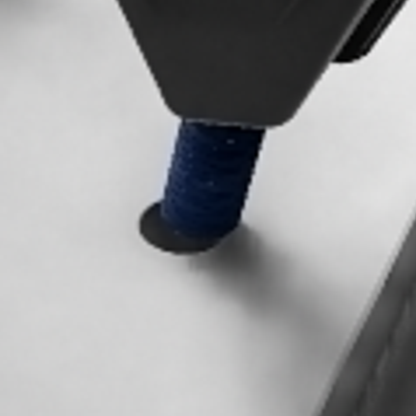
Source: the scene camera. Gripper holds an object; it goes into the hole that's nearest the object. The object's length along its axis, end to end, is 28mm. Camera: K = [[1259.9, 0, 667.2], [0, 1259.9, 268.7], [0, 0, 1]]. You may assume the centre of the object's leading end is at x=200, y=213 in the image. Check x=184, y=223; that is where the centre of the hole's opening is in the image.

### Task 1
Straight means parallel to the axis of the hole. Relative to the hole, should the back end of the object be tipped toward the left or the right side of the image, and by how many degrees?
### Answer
Toward the left side, 10 degrees
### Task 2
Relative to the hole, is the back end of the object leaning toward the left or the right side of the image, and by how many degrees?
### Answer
Toward the right side, 10 degrees
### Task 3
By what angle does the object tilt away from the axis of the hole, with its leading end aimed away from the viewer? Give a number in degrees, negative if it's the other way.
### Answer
6
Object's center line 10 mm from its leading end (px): x=217, y=150
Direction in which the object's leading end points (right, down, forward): [-0.42, 0.62, 0.67]
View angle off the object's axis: 42°
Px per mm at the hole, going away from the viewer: 6.3
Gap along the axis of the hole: 2 mm
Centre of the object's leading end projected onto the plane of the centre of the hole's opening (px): x=200, y=225
